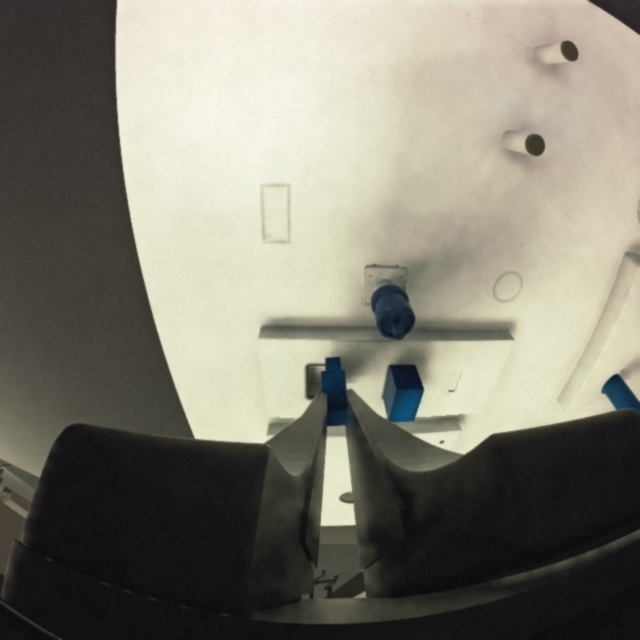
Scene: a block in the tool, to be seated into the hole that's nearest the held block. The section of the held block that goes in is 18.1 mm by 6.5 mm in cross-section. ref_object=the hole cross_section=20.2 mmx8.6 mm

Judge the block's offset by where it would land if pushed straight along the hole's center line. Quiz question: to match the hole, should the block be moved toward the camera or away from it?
Away from it
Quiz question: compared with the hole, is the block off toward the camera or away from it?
Toward it
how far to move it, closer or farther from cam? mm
farther, 6 mm
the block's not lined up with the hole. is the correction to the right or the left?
to the left
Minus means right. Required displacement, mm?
7 mm
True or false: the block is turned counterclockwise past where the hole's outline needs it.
True
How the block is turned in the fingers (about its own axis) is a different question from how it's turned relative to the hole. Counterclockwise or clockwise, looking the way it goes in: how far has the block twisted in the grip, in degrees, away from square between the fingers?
counterclockwise, 6 degrees
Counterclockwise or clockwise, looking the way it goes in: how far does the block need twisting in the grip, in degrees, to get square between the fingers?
clockwise, 6 degrees
